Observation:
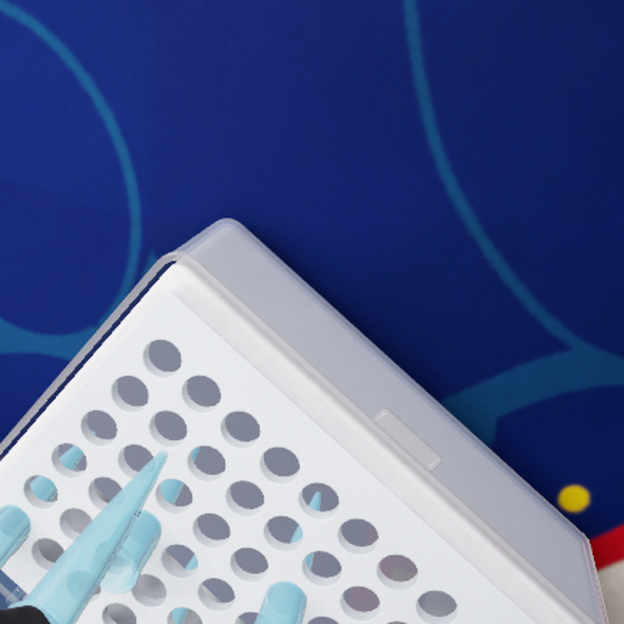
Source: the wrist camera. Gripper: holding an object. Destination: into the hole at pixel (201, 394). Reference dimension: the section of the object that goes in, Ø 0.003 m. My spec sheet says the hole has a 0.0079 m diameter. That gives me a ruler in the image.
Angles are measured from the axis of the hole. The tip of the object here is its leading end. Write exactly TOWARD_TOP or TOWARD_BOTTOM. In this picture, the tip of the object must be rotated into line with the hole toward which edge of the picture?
TOWARD_BOTTOM

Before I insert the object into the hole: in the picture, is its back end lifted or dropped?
Dropped

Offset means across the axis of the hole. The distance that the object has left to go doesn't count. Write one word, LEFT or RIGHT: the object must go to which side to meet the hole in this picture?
LEFT

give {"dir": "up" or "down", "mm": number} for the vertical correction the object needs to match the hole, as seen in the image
{"dir": "down", "mm": 3.1}

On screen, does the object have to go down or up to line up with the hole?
Down

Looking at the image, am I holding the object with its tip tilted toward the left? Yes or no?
No

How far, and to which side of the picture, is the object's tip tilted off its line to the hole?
2° to the right

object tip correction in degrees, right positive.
-2
